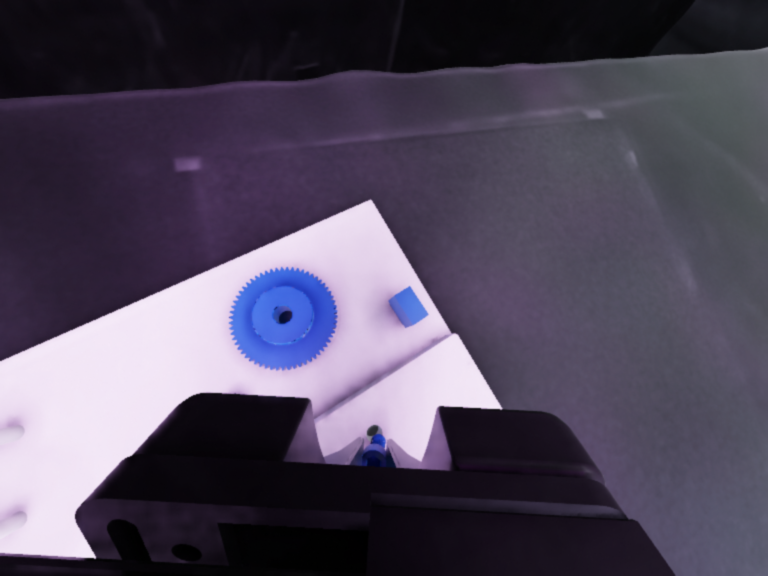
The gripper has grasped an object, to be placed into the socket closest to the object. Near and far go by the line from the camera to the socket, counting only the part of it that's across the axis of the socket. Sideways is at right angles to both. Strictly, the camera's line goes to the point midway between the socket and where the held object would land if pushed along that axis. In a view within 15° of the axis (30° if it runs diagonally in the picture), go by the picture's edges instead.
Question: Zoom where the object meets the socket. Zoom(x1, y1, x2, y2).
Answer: zoom(350, 390, 450, 490)
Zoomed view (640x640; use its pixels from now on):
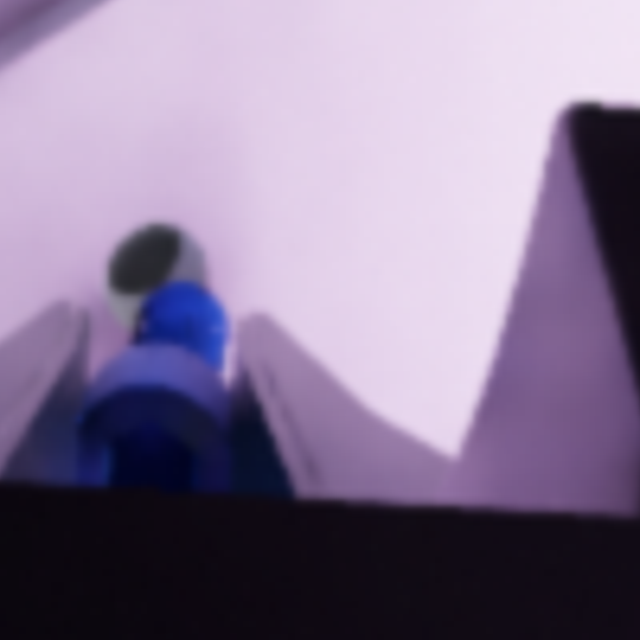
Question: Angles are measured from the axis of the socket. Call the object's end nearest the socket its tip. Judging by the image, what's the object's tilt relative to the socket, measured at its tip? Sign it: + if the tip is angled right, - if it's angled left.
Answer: 15.7°
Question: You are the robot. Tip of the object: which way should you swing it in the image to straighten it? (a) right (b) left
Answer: b
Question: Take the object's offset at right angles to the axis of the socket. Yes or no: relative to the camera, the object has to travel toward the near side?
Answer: Yes
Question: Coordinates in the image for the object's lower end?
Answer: [182, 329]
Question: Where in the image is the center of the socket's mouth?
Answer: [157, 279]
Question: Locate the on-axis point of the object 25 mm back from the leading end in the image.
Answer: [150, 459]
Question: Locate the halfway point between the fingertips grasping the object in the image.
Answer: [153, 354]
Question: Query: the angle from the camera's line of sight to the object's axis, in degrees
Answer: 20.7°
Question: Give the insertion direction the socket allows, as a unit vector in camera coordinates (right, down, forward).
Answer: [-0.19, 0.22, 0.96]
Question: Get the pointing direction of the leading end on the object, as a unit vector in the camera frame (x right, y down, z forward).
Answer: [0.08, 0.14, 0.99]
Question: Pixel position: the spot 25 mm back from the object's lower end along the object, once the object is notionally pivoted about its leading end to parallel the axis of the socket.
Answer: [240, 425]
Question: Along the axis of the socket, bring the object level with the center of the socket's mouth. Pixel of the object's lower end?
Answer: [176, 319]
